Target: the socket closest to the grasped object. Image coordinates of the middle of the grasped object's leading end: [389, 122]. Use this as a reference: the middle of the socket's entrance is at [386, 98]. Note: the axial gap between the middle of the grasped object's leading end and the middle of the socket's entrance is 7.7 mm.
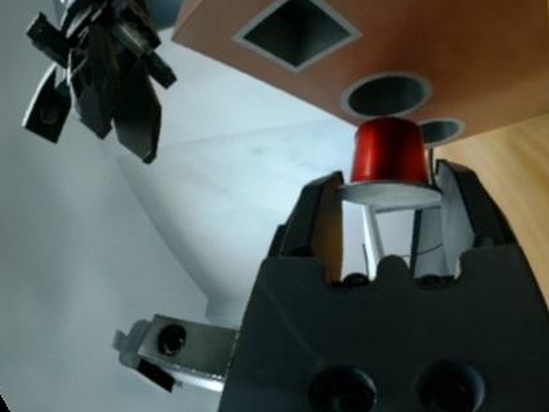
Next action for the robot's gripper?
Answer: Tilt the grasped object's back end 10° right, pivoting on its leading end. Move the grasped object 4.6 mm toward the camera. Then guide it straight in.
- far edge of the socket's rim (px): [389, 115]
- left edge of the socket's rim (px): [348, 105]
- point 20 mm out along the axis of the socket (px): [396, 148]
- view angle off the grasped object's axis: 64°
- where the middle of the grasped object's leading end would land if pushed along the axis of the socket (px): [386, 104]
